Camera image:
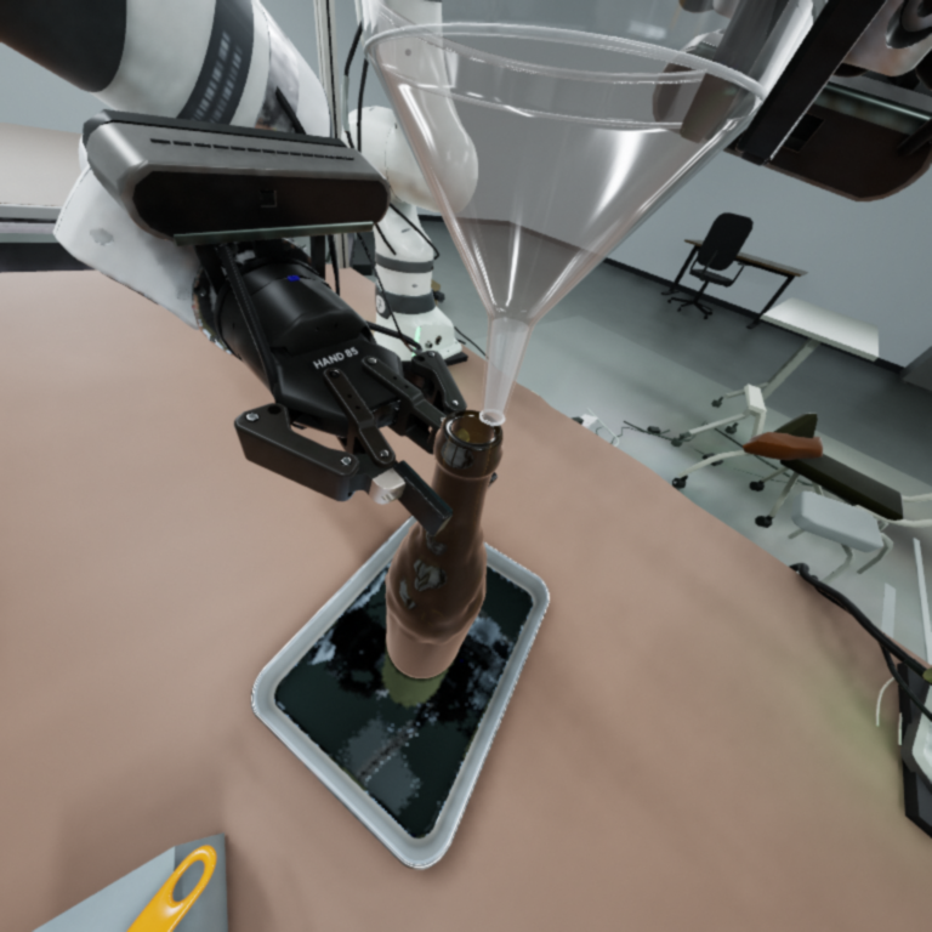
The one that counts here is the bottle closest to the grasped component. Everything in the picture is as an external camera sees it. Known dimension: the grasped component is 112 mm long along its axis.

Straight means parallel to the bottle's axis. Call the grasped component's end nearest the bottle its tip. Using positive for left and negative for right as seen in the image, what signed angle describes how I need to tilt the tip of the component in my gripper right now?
4°
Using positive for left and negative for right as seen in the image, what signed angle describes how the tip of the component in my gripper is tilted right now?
-4°
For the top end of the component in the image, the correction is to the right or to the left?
right
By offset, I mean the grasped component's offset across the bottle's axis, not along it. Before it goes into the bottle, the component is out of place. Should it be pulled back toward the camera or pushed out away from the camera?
Pulled back
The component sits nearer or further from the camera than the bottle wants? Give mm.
Further, 7.6 mm.
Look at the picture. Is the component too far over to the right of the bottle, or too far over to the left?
right
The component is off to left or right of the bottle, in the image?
Right
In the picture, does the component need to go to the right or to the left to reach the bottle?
It needs to go to the left.
